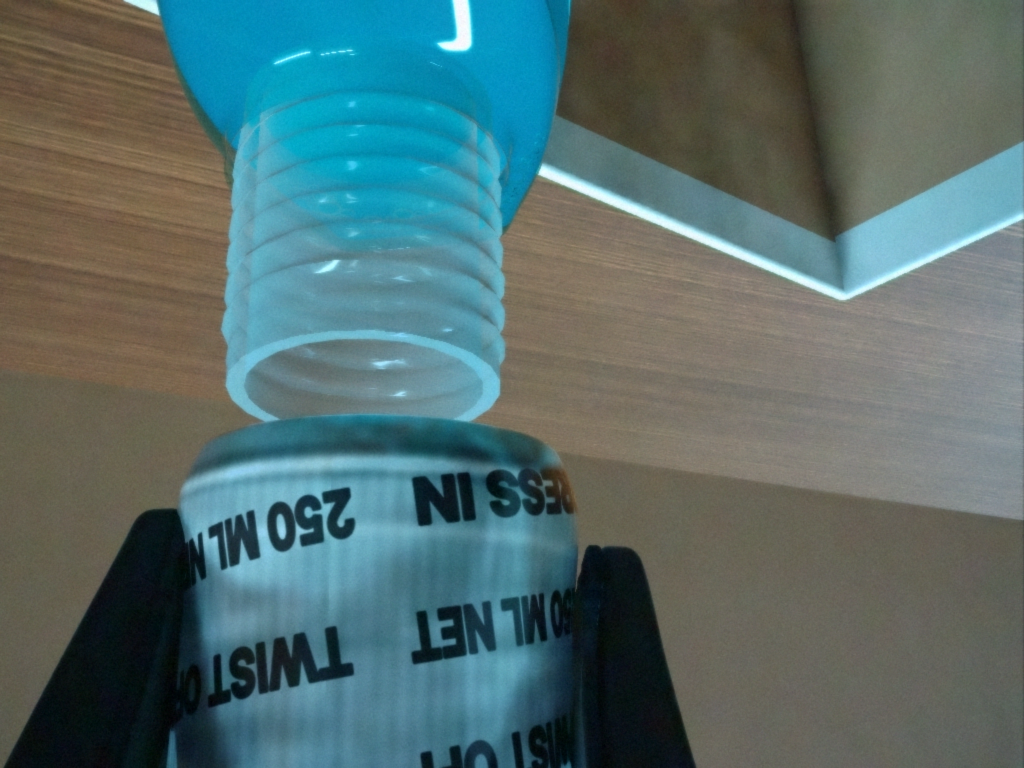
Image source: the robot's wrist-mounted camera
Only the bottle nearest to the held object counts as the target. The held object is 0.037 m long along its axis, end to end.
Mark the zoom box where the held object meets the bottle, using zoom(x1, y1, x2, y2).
zoom(0, 168, 600, 768)
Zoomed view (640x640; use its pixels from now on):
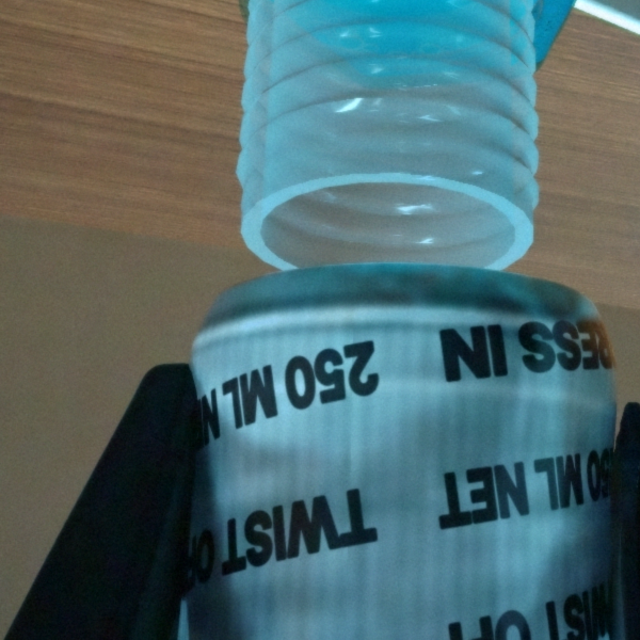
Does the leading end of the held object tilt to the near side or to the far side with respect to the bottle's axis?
Near side
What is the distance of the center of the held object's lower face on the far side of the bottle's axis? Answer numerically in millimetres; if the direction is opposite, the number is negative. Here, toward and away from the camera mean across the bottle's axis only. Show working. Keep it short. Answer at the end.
Leading end at (408, 308), bottle at (389, 237)
Gap along the axis ≈ 6.0 mm
Pushed straight on, it lands at (408, 238)
Its miss has a component of 1.3 px to the far side
Scale that way ≈ 4.9 px/mm
Offset = 1.3 / 4.9 = 0.3 mm
So: 0.3
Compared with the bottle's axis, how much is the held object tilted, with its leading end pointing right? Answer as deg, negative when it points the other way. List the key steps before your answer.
Leading end at (408, 308)
20 mm back along its center line: (401, 567)
If it were straight, that would be at (405, 563)
The difference has a component of 4.1 px left
At about 13.5 px/mm, that's 4.1 / 13.5 = 0.3 mm
Its back end leans asin(0.3 / 20) = 1° that way, so its leading end points right
So: 1
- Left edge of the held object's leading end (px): (207, 303)
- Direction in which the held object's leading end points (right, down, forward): [0.00, -0.96, 0.28]
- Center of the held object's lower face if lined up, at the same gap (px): (388, 306)
